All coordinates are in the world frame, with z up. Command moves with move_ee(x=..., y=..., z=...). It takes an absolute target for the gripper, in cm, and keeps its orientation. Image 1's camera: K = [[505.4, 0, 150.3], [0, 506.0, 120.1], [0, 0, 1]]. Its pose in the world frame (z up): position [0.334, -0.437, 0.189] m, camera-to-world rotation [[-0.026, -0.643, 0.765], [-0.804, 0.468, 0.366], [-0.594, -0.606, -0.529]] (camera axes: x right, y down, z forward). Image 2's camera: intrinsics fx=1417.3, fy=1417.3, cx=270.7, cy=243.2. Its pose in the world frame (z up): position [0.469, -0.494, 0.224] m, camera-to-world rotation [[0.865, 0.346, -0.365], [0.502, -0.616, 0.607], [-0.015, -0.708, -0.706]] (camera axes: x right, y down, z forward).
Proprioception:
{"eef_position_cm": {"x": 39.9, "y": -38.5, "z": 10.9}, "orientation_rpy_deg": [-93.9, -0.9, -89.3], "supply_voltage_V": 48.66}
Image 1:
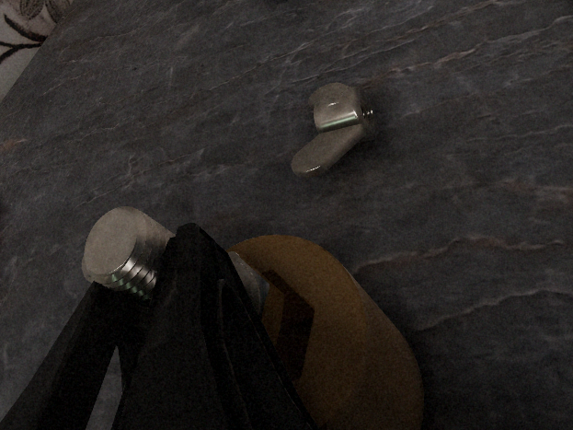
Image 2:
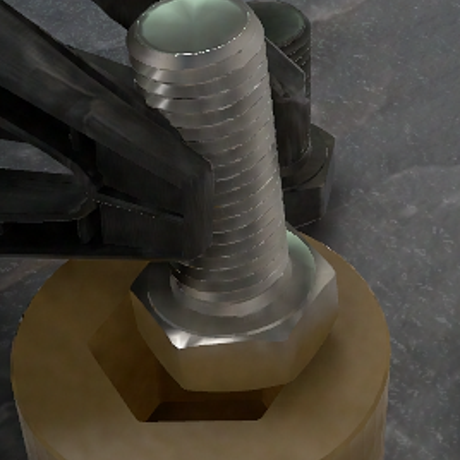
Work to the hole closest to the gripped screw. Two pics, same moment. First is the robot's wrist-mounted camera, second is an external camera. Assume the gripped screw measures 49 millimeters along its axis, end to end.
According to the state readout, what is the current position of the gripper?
{"x": 39.9, "y": -38.5, "z": 10.9}
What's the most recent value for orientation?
[-93.9, -0.9, -89.3]
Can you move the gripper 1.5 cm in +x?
move_ee(x=41.4, y=-38.5, z=10.9)
